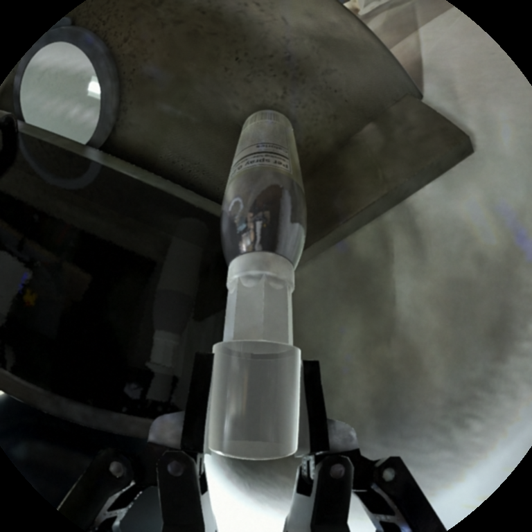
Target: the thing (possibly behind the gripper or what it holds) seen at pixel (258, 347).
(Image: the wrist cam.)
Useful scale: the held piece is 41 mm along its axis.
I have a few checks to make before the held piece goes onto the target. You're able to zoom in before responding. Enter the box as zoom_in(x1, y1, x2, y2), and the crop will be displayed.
zoom_in(180, 290, 370, 480)
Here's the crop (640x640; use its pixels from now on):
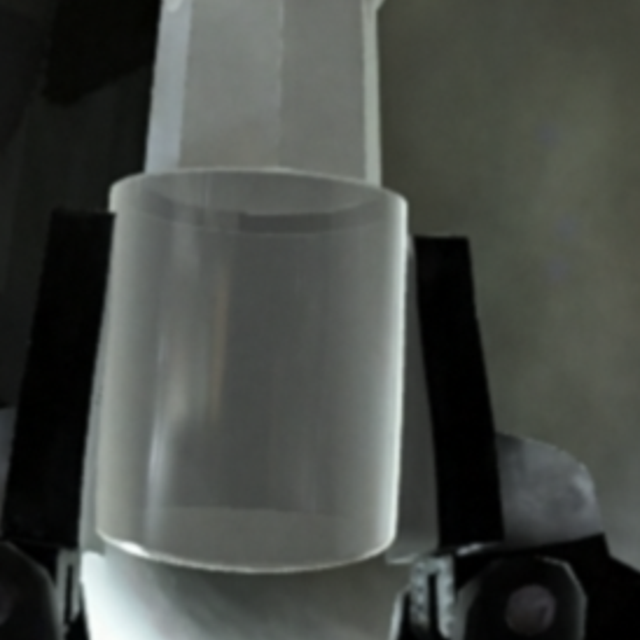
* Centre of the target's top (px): (263, 194)
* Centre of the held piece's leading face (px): (258, 207)
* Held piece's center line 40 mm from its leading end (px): (244, 531)
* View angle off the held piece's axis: 77°
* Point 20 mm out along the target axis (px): (257, 350)
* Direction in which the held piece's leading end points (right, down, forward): [0.03, -0.82, 0.58]
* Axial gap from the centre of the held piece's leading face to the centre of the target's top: 0.2 cm
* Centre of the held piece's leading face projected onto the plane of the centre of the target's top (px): (258, 189)
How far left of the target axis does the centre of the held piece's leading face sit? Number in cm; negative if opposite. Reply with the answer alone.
0.1
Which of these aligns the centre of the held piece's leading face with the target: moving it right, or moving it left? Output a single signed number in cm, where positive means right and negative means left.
0.1
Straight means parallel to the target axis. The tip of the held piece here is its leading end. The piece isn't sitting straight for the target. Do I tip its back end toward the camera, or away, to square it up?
Away
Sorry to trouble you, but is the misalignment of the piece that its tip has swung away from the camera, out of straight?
Yes
